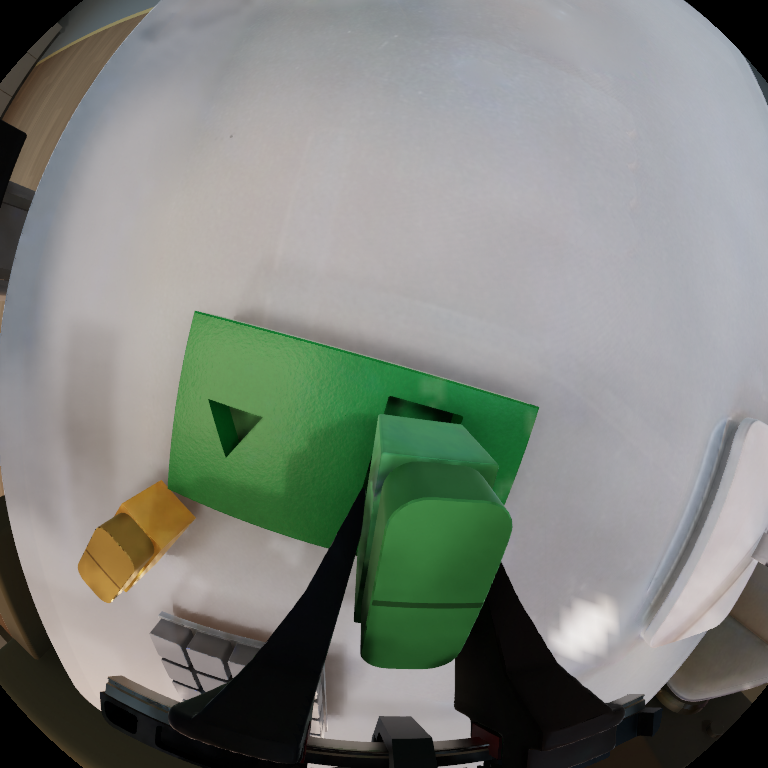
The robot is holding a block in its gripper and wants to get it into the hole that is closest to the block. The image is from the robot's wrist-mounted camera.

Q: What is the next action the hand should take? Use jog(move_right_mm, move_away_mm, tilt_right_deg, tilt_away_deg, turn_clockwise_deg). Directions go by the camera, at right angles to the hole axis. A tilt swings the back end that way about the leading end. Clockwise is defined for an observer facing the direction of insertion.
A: jog(0.4, -2.4, -1, -4, 7)
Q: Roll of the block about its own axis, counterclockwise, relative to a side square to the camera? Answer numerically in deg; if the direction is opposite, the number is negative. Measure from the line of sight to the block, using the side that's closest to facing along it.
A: -20
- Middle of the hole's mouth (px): [404, 477]
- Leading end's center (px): [406, 496]
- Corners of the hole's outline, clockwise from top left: [389, 395], [463, 416], [418, 546], [349, 530]
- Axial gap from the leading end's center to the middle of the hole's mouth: 14.5 mm
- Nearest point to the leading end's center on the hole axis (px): [407, 490]
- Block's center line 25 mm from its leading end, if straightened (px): [411, 528]
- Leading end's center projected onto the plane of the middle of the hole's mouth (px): [404, 482]
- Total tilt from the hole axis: 5°
